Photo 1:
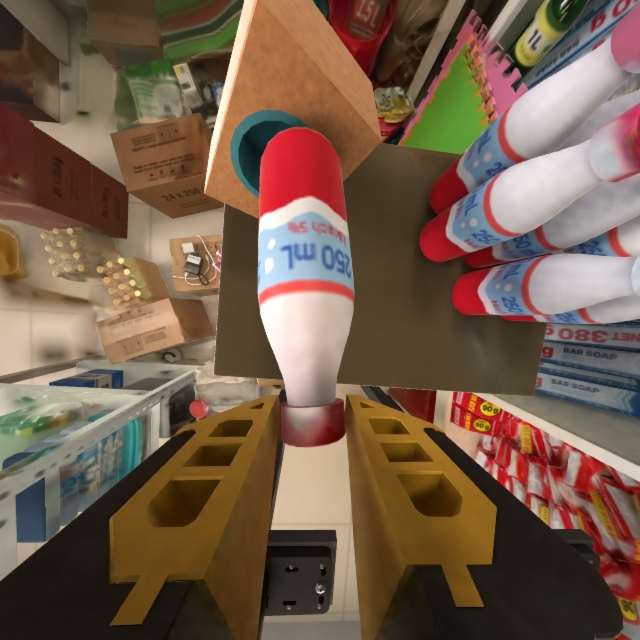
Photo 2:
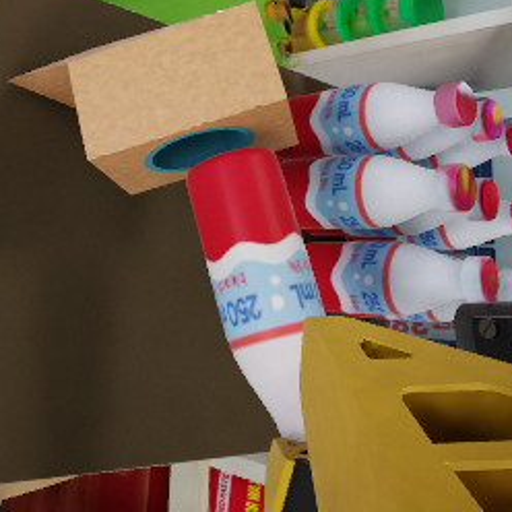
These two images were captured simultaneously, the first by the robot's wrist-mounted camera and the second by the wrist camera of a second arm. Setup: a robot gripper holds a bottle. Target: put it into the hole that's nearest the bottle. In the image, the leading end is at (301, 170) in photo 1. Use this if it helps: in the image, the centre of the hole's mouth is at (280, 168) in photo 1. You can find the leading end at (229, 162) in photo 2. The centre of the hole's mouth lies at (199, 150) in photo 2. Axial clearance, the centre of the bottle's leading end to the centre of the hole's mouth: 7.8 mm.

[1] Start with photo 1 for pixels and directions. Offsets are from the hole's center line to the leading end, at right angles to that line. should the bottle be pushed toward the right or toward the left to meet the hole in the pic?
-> toward the left
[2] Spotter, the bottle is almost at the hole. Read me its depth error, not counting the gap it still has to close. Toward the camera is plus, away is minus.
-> +6.2 mm
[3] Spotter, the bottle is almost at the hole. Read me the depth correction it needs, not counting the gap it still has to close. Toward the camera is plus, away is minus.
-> -6.2 mm
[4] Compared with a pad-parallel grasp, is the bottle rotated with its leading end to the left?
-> Yes
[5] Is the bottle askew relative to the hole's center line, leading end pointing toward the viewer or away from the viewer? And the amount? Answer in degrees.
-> 1 deg toward
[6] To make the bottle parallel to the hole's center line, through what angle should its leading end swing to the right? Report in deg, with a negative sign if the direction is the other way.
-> +1
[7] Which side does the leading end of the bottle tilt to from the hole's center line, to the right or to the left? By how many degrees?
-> 1 deg left
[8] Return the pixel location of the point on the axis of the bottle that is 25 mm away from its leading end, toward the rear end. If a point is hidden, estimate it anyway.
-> (302, 205)
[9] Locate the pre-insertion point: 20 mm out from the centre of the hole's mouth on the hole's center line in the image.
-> (279, 194)
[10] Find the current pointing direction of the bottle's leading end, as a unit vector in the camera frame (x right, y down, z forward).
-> [-0.06, -0.97, 0.25]
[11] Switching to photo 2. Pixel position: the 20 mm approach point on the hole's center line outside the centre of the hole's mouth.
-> (210, 189)
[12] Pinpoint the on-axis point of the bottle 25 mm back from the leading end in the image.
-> (243, 211)
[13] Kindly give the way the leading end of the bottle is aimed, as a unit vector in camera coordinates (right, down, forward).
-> [-0.22, -0.90, 0.38]
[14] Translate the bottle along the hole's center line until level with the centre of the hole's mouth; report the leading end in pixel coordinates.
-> (225, 147)
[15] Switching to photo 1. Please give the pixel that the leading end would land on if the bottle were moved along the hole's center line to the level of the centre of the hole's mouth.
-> (301, 160)
